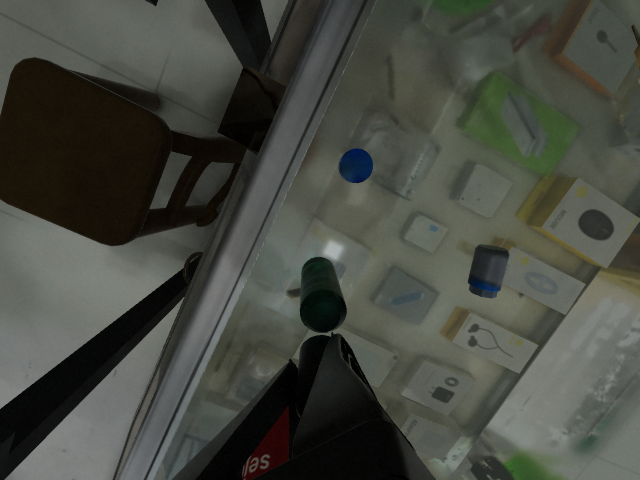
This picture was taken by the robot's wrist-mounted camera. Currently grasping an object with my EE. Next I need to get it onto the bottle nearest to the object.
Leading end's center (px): [321, 353]
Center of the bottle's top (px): [324, 317]
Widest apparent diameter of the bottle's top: 35 px
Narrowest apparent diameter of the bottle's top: 31 px
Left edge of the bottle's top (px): [306, 319]
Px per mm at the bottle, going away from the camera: 1.6
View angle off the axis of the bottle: 29°
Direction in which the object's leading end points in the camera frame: [-0.02, -0.27, 0.96]
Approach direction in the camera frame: [-0.05, -0.22, 0.97]
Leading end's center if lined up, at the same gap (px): [327, 346]
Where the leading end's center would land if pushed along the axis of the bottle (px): [318, 323]
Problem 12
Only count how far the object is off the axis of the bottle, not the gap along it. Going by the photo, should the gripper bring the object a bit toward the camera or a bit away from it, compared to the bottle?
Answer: A bit toward the camera, 3.7 mm.
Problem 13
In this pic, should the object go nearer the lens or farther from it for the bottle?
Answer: Nearer
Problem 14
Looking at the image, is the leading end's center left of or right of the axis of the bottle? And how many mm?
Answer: 3.7 mm left
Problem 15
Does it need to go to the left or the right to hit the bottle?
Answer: right
